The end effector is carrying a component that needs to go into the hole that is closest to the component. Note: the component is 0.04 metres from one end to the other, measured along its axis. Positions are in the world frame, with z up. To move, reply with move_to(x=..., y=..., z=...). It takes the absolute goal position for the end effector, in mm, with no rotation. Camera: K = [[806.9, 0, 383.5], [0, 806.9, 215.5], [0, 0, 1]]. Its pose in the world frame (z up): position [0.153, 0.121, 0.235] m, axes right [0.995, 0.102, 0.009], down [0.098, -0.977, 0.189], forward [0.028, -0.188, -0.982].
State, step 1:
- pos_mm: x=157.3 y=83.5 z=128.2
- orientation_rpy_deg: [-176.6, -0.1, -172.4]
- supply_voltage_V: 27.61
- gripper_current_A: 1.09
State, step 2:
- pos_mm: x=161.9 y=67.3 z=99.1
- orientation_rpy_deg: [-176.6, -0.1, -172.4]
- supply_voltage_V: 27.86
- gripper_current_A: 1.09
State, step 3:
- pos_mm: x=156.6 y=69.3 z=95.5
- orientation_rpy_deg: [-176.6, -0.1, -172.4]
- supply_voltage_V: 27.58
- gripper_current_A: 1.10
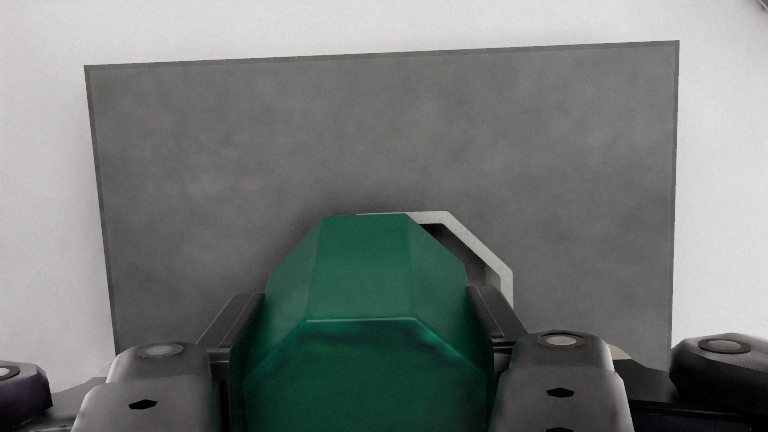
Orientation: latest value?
[-176.6, -0.1, -172.4]

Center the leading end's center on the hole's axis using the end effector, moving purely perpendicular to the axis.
move_to(x=164.3, y=65.0, z=95.5)
